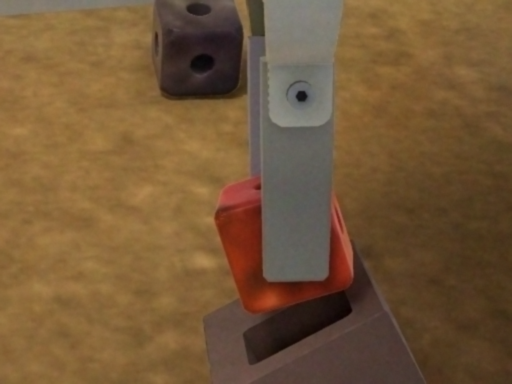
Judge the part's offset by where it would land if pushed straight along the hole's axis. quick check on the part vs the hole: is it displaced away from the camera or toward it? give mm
away from the camera, 2.2 mm

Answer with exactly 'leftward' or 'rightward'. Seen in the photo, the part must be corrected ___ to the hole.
leftward

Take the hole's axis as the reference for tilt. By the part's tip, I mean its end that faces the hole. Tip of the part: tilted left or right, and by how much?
Left by 10°
